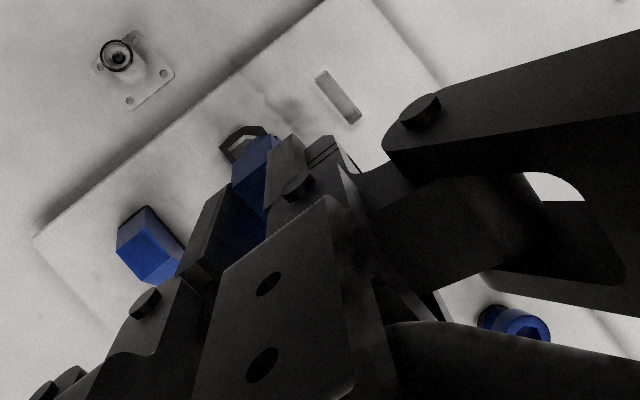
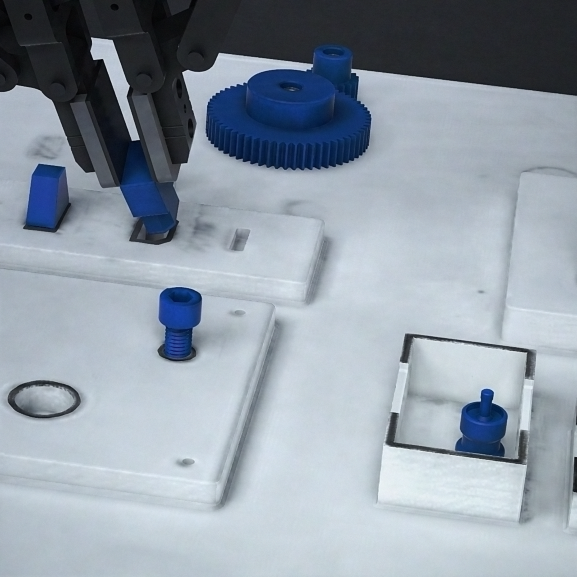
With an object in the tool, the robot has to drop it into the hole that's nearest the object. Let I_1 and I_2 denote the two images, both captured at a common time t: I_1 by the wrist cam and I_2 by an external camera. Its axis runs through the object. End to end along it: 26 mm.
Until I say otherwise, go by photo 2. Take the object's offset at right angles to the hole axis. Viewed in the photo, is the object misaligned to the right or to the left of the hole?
Right

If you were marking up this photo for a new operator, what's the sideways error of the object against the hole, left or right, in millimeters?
Right, 3.0 mm

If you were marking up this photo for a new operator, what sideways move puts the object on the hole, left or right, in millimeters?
Left, 3.0 mm

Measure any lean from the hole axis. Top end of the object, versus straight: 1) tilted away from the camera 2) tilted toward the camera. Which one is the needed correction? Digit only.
1

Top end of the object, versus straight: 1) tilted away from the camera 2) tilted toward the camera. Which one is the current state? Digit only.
2

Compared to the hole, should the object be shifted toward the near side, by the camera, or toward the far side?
Toward the far side, 3.4 mm.

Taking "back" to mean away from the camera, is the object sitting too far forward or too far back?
too far forward

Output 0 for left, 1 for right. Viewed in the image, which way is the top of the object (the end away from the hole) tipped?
0

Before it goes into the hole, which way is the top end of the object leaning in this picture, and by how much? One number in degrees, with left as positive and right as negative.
19°
